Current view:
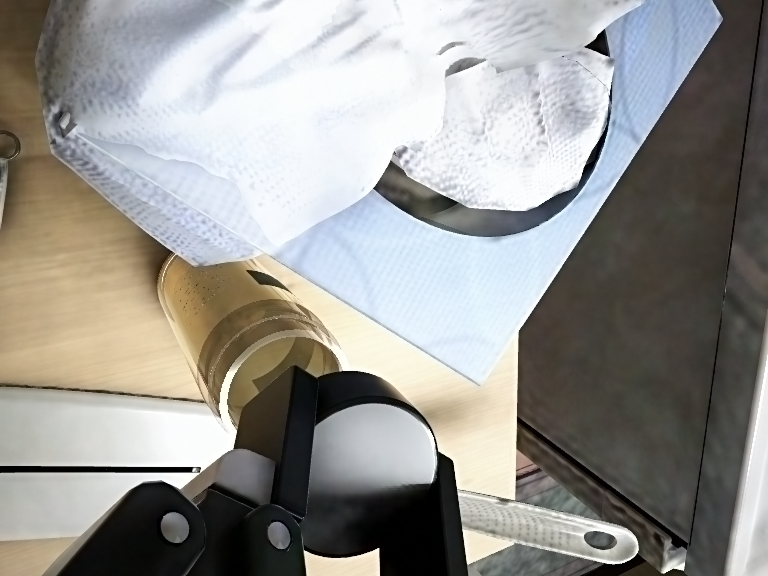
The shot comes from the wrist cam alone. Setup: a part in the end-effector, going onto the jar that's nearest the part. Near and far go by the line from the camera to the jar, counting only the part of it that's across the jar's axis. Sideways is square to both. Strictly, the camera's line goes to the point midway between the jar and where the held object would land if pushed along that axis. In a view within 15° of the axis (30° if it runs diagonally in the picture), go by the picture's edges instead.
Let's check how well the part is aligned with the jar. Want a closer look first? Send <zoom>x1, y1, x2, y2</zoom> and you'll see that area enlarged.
<zoom>150, 256, 470, 576</zoom>
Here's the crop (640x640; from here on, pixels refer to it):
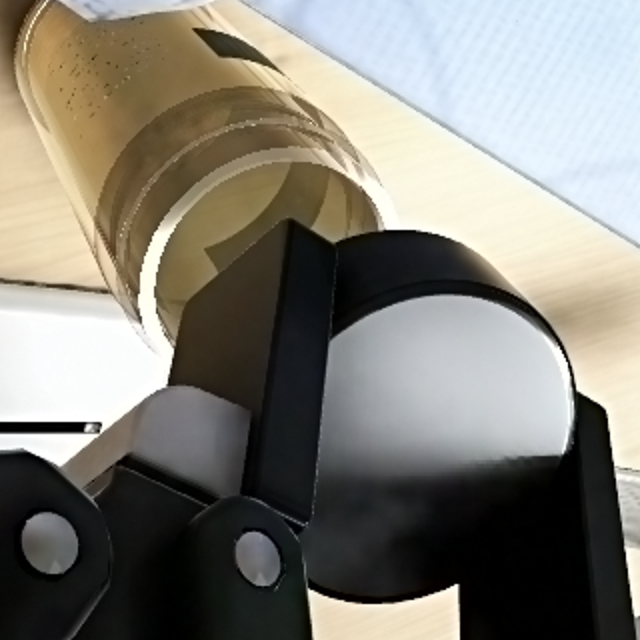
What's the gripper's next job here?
Swing the part's back end 4° to the far side, pivoting on its leading end. Move the part 2.1 mm left and 10.9 mm to the near side. Then slide it straight on.
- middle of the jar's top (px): [276, 275]
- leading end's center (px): [376, 383]
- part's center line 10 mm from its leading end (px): [403, 423]
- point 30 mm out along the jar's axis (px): [359, 390]
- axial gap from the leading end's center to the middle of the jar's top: 17.3 mm
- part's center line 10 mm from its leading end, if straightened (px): [408, 426]
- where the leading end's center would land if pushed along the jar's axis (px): [329, 320]
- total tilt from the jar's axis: 5°
